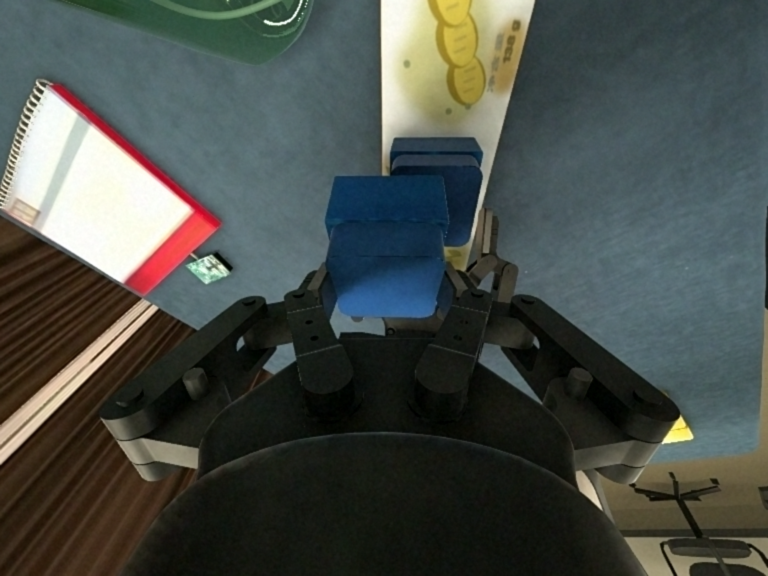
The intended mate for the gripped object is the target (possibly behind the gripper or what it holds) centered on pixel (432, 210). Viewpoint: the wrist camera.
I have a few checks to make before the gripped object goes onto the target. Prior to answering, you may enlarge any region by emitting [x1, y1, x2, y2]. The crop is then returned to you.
[270, 120, 560, 410]
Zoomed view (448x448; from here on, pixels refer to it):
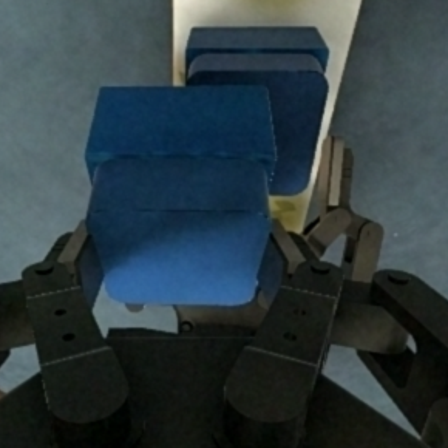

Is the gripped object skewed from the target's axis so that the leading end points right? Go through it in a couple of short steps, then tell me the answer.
Leading end at (183, 152)
50 mm back along its center line: (180, 243)
If it were straight, that would be at (170, 219)
The difference has a component of 9.0 px right
At about 2.77 px/mm, that's 9.0 / 2.77 = 3.2 mm
Its tail end leans asin(3.2 / 50) = 4° that way, so its leading end points left
=> No

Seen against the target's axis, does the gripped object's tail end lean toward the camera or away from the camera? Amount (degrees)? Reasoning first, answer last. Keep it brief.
Leading end at (183, 152)
50 mm back along its center line: (180, 243)
If it were straight, that would be at (170, 219)
The difference has a component of 27.0 px away from the camera
At about 2.2 px/mm, that's 27.0 / 2.2 = 12.3 mm
Its tail end leans asin(12.3 / 50) = 14° that way, so its leading end points toward the camera
=> Away, 14°

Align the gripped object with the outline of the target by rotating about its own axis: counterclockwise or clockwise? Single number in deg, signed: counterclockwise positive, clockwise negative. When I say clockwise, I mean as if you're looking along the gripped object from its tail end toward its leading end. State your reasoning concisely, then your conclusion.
Across its leading end, its midline runs from (110, 151) to (256, 152)
Matched to the target, that would run from (111, 152) to (256, 151)
So it's rolled about 1° clockwise
=> 1

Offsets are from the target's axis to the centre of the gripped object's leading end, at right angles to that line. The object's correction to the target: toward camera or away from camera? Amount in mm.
Toward camera, 2.1 mm.

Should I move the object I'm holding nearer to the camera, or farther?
I should move it nearer.

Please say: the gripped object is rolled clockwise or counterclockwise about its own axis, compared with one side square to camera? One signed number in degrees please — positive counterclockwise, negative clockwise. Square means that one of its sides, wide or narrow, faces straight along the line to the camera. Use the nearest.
2

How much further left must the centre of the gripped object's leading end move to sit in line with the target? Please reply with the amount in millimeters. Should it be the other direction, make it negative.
-29.4

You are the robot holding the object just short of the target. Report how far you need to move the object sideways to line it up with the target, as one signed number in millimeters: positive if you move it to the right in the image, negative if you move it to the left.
+29.4 mm

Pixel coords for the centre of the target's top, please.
(250, 139)

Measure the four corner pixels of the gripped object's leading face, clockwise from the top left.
(98, 85), (268, 85), (248, 202), (120, 201)

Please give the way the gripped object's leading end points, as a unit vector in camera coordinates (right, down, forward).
[0.03, -0.83, 0.56]

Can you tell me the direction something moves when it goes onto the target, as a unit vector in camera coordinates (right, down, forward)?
[0.10, -0.66, 0.75]

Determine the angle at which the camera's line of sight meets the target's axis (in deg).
26°

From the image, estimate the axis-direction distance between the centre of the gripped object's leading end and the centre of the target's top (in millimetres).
10.8 mm

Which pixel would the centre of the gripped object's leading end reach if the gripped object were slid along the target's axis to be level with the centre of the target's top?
(185, 140)
